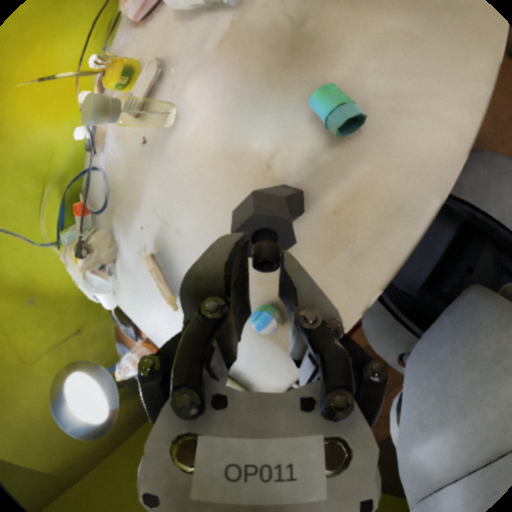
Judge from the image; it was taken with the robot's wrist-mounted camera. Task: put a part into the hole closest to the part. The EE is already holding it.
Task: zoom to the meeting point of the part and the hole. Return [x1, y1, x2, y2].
[210, 190, 310, 290]
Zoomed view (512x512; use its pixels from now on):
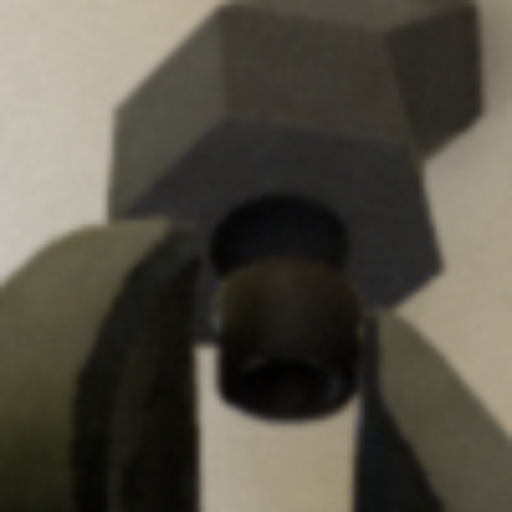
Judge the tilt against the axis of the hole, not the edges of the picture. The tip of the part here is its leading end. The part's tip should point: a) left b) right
a
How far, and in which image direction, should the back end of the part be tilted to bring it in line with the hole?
5° to the right
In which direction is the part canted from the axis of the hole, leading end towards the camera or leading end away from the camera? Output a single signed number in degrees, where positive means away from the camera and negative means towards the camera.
-7
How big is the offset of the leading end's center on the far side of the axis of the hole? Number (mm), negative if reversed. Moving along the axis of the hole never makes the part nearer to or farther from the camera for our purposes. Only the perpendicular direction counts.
-5.0
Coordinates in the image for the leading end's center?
[288, 304]
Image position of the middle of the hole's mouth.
[280, 249]
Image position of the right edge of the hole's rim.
[350, 243]
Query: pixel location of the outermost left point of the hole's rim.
[209, 256]
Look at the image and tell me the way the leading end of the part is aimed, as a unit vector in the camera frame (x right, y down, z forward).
[0.05, -0.80, 0.60]
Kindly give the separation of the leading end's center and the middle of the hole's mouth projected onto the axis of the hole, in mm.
14.8 mm
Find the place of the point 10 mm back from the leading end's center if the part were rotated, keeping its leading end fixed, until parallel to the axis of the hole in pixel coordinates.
[294, 371]
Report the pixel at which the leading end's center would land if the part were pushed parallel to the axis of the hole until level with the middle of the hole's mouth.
[280, 218]
